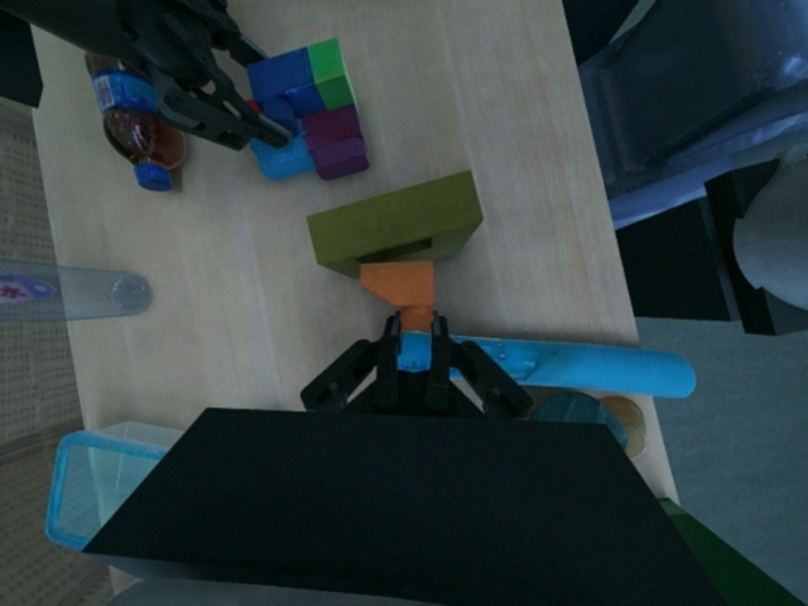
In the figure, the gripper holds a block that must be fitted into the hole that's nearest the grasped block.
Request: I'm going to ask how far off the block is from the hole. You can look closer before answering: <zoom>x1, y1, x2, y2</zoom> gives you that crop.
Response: <zoom>310, 200, 450, 340</zoom>
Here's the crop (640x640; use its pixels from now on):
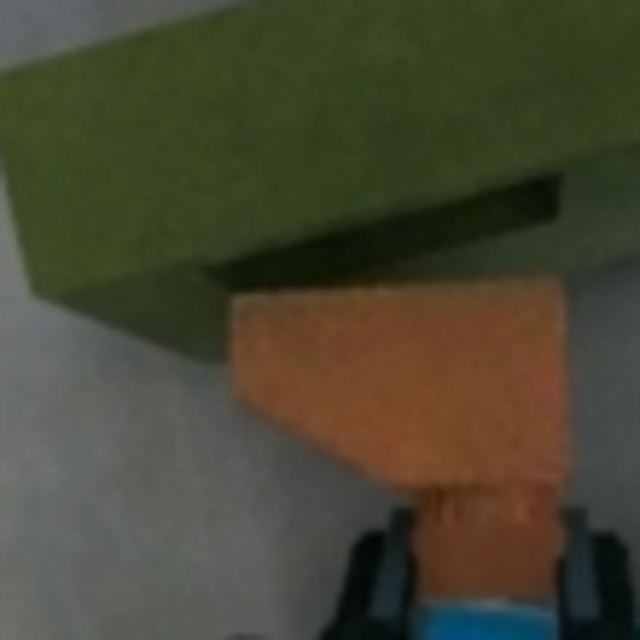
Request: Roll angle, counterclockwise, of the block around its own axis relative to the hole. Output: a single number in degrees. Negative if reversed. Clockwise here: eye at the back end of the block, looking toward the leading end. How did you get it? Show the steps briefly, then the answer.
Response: Across its leading end, its midline runs from [249, 317] to [559, 300]
Matched to the hole, that would run from [249, 317] to [559, 300]
So it's rolled about 0°
Answer: 0
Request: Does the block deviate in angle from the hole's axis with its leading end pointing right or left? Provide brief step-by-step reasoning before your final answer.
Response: Leading end at [402, 309]
30 mm back along its center line: [406, 459]
If it were straight, that would be at [439, 456]
The difference has a component of 32.3 px left
At about 5.18 px/mm, that's 32.3 / 5.18 = 6.2 mm
Its back end leans asin(6.2 / 30) = 12° that way, so its leading end points right
Answer: right
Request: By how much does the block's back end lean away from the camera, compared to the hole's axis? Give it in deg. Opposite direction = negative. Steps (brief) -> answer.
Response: If it were straight, the block would be seen about 80° from end-on
It's seen about 73° from end-on
Its back end leans 80 - 73 = 7° toward the camera, so its leading end points away from the camera
Answer: -7
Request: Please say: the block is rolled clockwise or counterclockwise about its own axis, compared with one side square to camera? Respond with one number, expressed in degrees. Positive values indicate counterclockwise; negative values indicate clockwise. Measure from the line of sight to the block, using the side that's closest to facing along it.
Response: +6
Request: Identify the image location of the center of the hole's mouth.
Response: [389, 242]
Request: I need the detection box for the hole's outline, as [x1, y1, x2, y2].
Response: [196, 170, 564, 302]
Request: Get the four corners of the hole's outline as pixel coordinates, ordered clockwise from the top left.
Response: [196, 268], [564, 170], [555, 220], [245, 302]
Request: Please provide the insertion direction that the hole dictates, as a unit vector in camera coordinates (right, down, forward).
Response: [-0.24, -0.97, 0.03]
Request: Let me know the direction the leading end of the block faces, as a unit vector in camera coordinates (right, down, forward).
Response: [-0.03, -0.99, 0.15]
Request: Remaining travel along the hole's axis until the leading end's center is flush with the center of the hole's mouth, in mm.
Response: 10.8 mm
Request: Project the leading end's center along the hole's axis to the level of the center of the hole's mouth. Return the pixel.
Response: [389, 256]
